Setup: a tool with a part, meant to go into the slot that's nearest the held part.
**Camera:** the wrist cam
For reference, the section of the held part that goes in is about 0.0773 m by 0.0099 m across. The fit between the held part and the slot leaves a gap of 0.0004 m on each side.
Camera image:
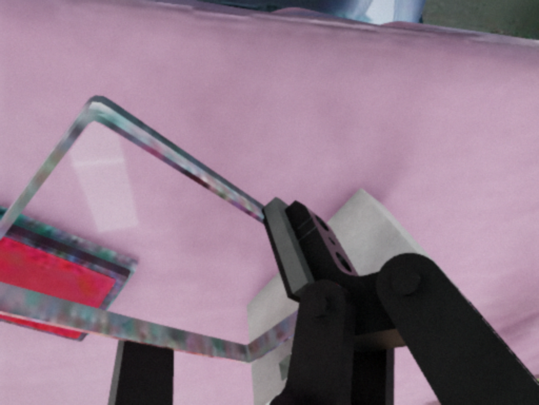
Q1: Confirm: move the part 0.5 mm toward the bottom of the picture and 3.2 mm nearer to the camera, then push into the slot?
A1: Not yet. Swing the part's back end 15.0° further from the camera, pivoting on its leading end. Then make that move, and guide it straight in.
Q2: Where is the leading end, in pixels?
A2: (301, 320)
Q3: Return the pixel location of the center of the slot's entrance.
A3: (326, 332)
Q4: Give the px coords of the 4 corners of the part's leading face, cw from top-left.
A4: (247, 347), (356, 271), (366, 287), (250, 365)
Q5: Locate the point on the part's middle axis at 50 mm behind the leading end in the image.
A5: (233, 290)
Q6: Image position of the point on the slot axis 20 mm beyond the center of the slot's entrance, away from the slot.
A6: (298, 320)
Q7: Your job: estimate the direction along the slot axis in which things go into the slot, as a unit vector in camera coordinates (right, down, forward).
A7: [0.78, 0.49, 0.39]
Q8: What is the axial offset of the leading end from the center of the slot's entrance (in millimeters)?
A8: 15.6 mm
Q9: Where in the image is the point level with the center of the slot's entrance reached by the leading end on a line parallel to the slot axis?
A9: (323, 329)
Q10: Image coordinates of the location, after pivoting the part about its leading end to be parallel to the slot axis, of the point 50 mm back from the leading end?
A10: (219, 283)
